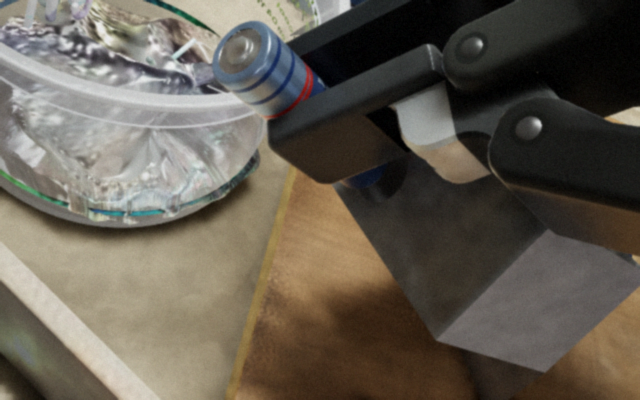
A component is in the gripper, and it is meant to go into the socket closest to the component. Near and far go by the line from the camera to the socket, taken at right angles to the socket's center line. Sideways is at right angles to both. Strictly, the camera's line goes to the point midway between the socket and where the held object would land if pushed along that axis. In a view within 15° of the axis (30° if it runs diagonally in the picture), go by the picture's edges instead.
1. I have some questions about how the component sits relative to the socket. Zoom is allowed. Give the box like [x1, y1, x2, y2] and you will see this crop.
[130, 40, 430, 340]
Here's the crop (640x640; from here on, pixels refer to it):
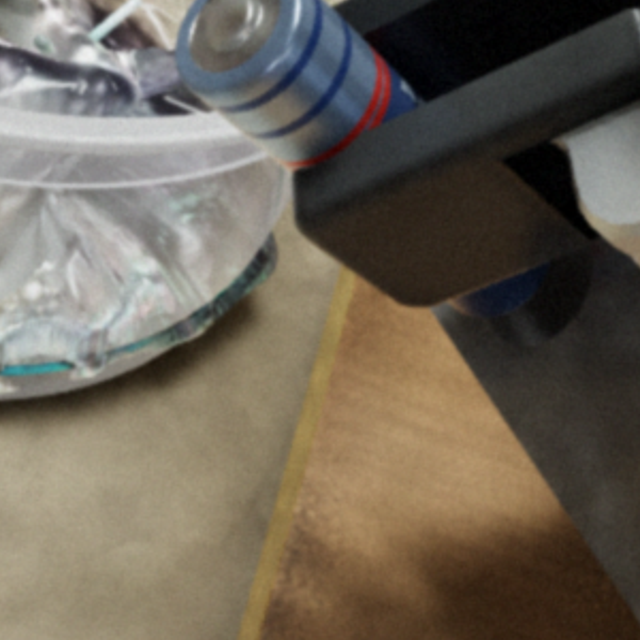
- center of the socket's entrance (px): (537, 281)
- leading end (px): (498, 263)
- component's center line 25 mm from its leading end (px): (380, 156)
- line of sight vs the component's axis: 39°
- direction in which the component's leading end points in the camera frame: [0.51, 0.38, 0.77]
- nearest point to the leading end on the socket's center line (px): (523, 273)
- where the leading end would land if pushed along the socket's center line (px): (512, 270)

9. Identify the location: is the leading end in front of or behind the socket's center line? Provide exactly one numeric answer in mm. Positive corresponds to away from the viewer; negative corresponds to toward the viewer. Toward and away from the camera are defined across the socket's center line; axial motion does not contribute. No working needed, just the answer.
+4.2

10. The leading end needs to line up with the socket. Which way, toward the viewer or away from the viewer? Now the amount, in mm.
4.2 mm toward

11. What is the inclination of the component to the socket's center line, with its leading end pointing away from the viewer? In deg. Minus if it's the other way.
+8

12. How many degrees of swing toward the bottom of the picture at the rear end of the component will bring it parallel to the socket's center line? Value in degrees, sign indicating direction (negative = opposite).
+9

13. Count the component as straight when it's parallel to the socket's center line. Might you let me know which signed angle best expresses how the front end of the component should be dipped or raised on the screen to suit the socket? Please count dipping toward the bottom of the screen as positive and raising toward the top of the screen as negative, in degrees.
-9°
